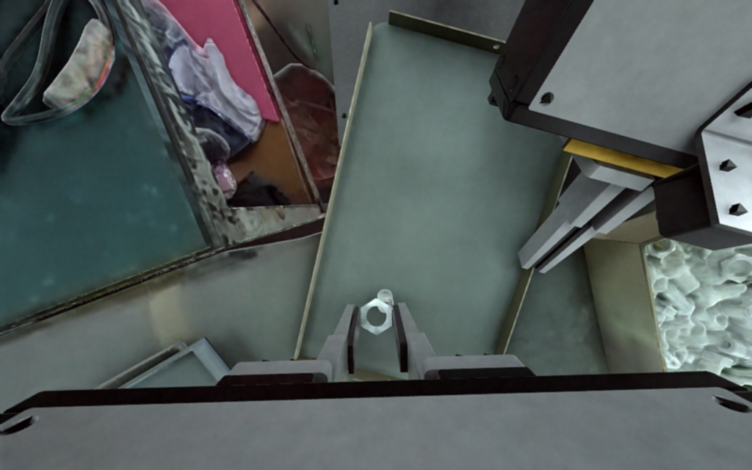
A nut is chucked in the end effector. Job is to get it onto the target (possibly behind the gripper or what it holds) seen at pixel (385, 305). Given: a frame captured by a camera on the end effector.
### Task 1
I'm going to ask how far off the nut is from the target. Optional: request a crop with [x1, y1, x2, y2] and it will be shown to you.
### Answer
[330, 260, 430, 360]
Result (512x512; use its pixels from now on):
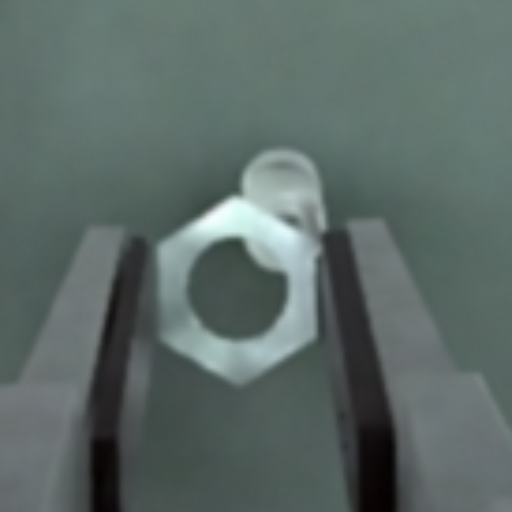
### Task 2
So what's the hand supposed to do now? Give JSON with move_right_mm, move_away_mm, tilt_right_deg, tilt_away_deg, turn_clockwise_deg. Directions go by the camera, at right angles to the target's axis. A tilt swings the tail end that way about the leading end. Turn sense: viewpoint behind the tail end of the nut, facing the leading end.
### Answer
{"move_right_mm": 6.1, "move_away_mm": 5.6, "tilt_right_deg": 0, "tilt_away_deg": 19, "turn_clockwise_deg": 0}
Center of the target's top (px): (285, 234)
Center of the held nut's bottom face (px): (237, 287)
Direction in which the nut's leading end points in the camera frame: [0.02, 0.21, 0.98]
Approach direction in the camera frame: [0.00, -0.13, 0.99]
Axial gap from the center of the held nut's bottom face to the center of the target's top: 2.85 cm
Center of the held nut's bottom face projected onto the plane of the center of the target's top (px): (237, 195)
